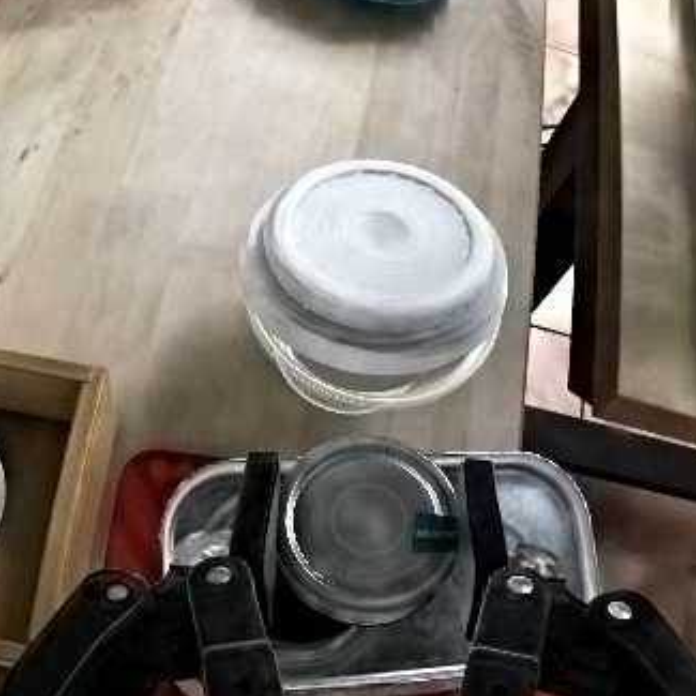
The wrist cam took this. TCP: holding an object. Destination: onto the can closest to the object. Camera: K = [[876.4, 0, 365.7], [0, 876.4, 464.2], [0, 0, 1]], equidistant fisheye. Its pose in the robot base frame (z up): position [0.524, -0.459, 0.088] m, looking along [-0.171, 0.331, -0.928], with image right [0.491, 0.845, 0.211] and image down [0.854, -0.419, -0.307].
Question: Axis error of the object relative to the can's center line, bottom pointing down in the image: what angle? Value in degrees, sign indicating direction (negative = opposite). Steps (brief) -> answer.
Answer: Bottom at [364, 539]
10 mm back along its center line: [368, 523]
If it were straight, that would be at [373, 529]
The difference has a component of 5.6 px up in the image
At about 4.28 px/mm, that's 5.6 / 4.28 = 1.3 mm
Its upper end leans asin(1.3 / 10) = 7° that way, so its bottom points down in the image
Final answer: 7

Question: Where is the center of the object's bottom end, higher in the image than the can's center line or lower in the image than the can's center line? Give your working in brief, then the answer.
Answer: Bottom at [364, 539], can at [300, 564]
Gap along the axis ≈ 5.6 mm
Pushed straight on, it lands at [359, 544]
Its miss has a component of 22.4 px up in the image
Scale that way ≈ 4.05 px/mm
Offset = 22.4 / 4.05 = 5.5 mm
Final answer: Higher

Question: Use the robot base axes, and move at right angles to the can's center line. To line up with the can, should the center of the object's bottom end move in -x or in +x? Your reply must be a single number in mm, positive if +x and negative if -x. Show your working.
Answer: Move right ≈ -14.5 mm, along [0.50, 0.86, 0.00]
Move down in the image ≈ 5.5 mm, along [0.86, -0.50, 0.00]
x: -14.5 × 0.5 + 5.5 × 0.86 = -2.5 mm
Final answer: -2.5

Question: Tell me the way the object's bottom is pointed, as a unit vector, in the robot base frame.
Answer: [0.17, 0.04, -0.98]

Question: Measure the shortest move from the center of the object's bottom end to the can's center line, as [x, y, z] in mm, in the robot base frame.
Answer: [-2.5, -15.3, 0.0]

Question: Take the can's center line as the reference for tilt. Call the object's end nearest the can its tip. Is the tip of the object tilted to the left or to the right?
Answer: The tip is tilted to the right.

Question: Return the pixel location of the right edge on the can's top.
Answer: [379, 568]

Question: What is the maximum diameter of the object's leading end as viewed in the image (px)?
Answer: 181 px

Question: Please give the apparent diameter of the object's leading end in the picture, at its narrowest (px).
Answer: 167 px

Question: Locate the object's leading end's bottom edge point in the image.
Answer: [365, 627]

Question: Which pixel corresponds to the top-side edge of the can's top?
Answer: [301, 487]

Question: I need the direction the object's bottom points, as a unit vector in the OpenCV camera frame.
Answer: [-0.09, 0.43, 0.90]

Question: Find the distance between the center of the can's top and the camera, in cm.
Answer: 21.0 cm

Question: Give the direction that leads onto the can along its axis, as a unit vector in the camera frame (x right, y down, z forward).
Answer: [-0.21, 0.31, 0.93]

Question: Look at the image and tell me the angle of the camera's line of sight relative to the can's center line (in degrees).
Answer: 14 deg

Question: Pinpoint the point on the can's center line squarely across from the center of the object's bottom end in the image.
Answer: [303, 559]
